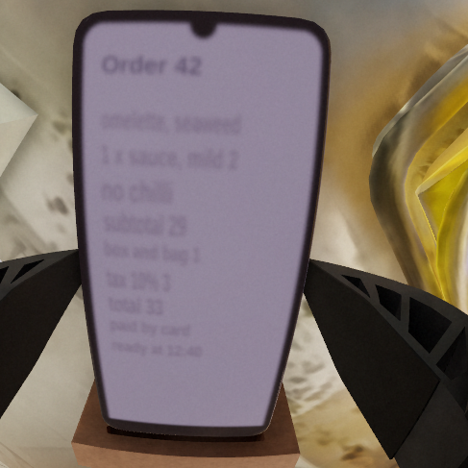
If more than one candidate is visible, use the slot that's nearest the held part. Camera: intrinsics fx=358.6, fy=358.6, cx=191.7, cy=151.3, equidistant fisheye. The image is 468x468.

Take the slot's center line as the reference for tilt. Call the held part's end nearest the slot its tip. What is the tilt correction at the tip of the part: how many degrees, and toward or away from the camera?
1.7° toward the camera

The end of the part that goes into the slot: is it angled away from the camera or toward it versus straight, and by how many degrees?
Away from the camera, 1.7°

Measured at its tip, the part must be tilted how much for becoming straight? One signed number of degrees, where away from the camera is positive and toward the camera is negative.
-1.7°

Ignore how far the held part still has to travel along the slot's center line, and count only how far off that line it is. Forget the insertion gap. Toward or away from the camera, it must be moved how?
Away from the camera

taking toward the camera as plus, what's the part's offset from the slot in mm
+4.9 mm

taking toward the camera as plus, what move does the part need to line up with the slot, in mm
-4.9 mm
